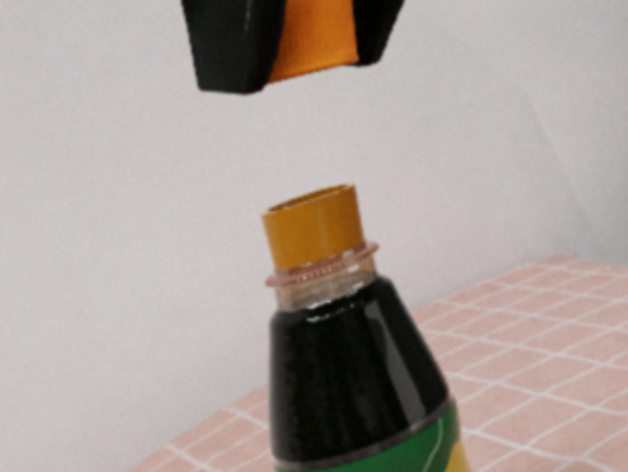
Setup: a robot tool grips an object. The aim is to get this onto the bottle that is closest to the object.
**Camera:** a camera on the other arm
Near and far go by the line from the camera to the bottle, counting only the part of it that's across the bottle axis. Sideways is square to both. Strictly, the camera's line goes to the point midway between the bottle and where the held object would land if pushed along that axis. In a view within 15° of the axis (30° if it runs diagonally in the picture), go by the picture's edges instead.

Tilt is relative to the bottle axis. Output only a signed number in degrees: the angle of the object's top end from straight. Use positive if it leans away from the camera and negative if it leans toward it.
-2.5

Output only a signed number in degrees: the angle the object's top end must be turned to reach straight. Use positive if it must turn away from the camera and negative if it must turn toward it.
2.5

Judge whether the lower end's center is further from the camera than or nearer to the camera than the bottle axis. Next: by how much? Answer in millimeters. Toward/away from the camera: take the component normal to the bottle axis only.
Hard to tell from this view: probably between 13.0 mm nearer and 12.0 mm further. I'd look again from closer, or from another side.

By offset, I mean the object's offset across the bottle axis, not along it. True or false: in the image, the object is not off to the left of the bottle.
True

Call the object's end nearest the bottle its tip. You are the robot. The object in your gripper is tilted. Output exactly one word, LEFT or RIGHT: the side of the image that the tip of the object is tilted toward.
LEFT

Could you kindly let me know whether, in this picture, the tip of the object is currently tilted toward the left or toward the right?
The tip is tilted toward the left.

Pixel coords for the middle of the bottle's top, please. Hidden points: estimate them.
[307, 197]

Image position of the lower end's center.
[295, 76]

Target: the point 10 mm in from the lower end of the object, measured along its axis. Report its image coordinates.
[292, 39]

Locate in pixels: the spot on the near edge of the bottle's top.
[307, 202]

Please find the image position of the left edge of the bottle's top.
[258, 214]

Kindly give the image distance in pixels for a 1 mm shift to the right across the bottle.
4.0

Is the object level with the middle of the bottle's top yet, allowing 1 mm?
No

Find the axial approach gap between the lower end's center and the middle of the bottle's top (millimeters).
32.6

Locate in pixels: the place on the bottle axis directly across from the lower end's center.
[287, 79]
